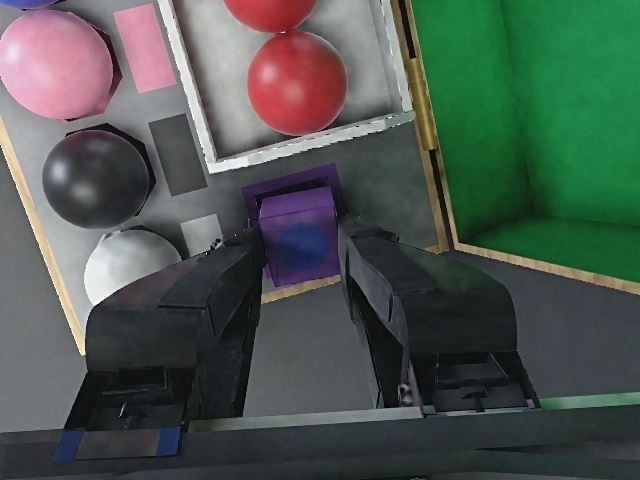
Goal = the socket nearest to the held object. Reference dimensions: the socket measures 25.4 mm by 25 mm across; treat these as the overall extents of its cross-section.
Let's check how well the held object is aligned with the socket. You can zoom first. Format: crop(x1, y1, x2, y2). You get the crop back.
crop(210, 120, 400, 310)
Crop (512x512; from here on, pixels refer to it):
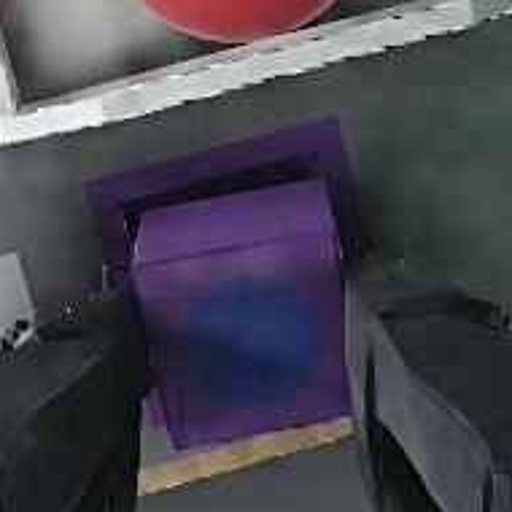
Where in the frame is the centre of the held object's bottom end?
(249, 279)
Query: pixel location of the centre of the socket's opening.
(243, 274)
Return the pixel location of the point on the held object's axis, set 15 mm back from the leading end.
(251, 321)
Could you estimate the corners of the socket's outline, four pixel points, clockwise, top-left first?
(118, 202), (319, 151), (364, 343), (169, 395)
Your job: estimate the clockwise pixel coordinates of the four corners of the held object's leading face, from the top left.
(140, 210), (323, 175), (354, 347), (178, 379)
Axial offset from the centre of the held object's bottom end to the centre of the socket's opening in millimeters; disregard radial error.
Unclear from nearly end-on: about 0 to 8 mm. A side view would help.
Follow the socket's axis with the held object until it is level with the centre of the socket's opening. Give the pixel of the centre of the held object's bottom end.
(245, 273)
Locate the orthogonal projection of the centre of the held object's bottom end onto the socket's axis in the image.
(247, 280)
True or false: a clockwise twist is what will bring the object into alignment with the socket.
False
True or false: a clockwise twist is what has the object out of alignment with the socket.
True
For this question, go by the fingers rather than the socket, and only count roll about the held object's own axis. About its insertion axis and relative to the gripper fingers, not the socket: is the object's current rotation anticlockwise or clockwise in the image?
anticlockwise
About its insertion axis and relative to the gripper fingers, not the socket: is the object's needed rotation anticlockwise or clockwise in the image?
clockwise
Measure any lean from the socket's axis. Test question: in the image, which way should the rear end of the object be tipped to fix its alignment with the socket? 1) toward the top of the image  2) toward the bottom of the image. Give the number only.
1
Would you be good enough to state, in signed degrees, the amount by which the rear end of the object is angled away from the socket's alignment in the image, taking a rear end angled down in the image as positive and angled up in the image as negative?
+8°
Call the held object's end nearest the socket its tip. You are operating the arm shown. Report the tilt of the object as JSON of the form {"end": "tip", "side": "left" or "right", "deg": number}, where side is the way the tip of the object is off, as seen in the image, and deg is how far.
{"end": "tip", "side": "right", "deg": 5}
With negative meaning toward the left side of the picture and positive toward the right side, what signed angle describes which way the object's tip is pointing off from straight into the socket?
+5°
